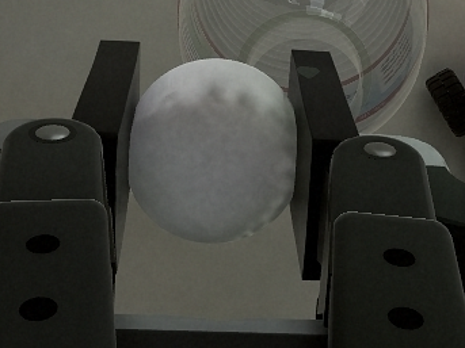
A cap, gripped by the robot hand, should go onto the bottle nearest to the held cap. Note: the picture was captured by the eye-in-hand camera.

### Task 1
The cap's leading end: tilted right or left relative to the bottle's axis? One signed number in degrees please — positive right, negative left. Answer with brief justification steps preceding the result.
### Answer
Leading end at (214, 138)
10 mm back along its center line: (214, 163)
If it were straight, that would be at (209, 163)
The difference has a component of 5.1 px right
At about 6.38 px/mm, that's 5.1 / 6.38 = 0.8 mm
Its back end leans asin(0.8 / 10) = 5° that way, so its leading end points left
So: -5
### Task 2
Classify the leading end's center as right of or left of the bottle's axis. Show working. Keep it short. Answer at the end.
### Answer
Leading end at (214, 138), bottle at (304, 94)
Gap along the axis ≈ 21.7 mm
Pushed straight on, it lands at (224, 93)
Its miss has a component of 80.1 px left
Scale that way ≈ 5.22 px/mm
Offset = 80.1 / 5.22 = 15.3 mm
So: left
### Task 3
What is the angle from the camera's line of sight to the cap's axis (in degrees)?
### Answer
23 degrees
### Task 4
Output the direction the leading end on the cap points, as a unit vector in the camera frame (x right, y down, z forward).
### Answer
[-0.06, -0.22, 0.97]
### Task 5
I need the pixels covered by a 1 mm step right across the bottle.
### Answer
5.2
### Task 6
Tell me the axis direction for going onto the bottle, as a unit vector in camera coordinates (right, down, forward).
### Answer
[0.02, -0.22, 0.98]
